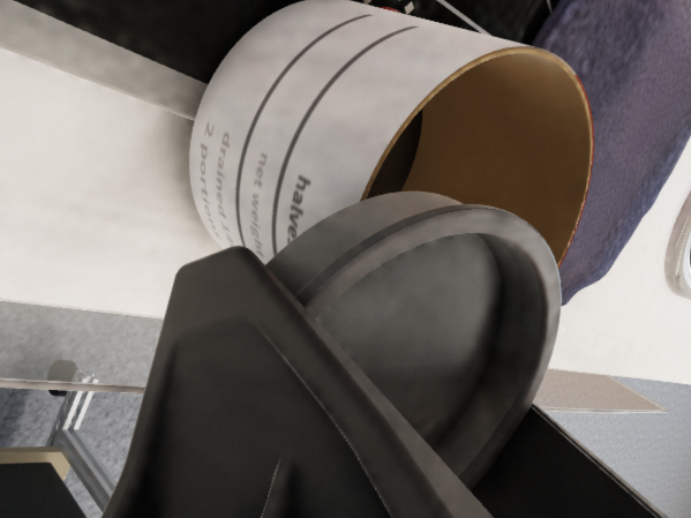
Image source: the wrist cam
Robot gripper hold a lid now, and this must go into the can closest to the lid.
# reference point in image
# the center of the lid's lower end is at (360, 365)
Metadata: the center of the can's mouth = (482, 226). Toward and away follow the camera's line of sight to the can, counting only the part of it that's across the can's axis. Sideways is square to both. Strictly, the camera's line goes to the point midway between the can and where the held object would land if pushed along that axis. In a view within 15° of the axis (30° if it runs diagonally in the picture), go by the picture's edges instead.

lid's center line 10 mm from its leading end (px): (399, 400)
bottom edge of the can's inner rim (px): (391, 374)
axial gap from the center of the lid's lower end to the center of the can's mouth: 4 mm
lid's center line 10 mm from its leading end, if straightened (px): (402, 397)
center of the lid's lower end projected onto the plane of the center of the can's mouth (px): (343, 352)
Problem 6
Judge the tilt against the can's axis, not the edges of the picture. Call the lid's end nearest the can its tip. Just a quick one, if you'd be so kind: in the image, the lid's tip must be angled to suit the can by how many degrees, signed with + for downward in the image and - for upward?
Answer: +4°
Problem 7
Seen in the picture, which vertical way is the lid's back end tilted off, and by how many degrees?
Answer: Down, 4°
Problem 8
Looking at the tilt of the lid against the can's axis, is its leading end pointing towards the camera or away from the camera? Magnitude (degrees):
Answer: 1° away
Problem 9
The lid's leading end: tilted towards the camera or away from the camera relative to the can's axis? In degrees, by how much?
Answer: 1° away
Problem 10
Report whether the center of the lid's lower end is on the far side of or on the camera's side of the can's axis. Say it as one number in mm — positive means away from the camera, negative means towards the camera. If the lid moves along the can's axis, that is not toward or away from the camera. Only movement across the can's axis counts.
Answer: -15
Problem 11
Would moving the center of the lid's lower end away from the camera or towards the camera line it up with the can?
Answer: away
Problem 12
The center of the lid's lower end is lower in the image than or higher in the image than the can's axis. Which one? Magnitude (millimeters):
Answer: 31 mm lower
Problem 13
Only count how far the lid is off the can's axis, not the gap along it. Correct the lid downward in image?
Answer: No
